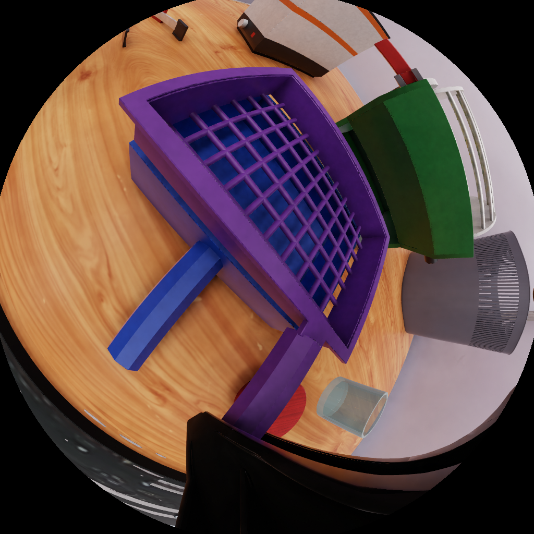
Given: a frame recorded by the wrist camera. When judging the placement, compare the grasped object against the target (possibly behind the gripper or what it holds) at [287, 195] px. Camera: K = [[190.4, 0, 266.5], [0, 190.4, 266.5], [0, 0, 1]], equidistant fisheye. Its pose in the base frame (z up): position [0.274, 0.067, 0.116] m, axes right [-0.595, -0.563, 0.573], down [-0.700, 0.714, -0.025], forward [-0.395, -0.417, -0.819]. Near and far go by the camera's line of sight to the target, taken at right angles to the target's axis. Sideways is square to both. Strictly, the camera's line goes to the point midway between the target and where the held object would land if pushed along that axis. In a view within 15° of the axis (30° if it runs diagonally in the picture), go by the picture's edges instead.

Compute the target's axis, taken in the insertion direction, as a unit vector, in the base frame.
[0.00, 0.00, -1.00]
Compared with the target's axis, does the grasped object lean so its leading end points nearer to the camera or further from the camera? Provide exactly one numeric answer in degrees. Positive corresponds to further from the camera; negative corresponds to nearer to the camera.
-1
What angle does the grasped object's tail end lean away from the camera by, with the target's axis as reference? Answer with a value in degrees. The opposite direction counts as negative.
1
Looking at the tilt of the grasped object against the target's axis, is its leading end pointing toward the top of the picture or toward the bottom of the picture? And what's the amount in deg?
1° up
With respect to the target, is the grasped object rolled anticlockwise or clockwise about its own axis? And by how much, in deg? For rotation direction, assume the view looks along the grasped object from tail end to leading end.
0°
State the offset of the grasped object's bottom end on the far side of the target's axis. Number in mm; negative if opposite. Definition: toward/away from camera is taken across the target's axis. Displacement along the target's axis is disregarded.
-5
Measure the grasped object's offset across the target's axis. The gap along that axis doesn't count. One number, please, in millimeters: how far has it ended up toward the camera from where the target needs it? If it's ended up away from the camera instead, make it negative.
+5 mm
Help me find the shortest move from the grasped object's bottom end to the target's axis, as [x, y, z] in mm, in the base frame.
[2.9, -5.9, 0.0]
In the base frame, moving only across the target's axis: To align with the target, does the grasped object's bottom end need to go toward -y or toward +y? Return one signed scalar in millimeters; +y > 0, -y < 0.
-6
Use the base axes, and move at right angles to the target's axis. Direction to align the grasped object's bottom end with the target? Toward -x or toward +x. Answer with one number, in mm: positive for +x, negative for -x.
3
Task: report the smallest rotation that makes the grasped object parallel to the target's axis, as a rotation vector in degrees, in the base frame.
[-1, 1, 0]
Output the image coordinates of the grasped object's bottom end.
[296, 200]
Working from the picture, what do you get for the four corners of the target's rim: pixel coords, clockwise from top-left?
[136, 142], [265, 94], [358, 234], [307, 335]
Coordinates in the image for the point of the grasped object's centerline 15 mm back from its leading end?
[318, 191]
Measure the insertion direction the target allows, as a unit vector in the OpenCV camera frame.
[-0.57, 0.03, 0.82]
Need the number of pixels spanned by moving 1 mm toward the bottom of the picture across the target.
1.7
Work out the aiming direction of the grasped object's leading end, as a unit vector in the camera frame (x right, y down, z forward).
[-0.59, 0.02, 0.80]
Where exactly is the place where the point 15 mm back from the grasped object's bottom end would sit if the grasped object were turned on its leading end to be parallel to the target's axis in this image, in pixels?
[317, 191]
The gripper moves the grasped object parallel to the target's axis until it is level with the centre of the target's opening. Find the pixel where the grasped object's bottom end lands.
[285, 204]
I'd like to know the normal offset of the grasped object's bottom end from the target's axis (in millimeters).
7
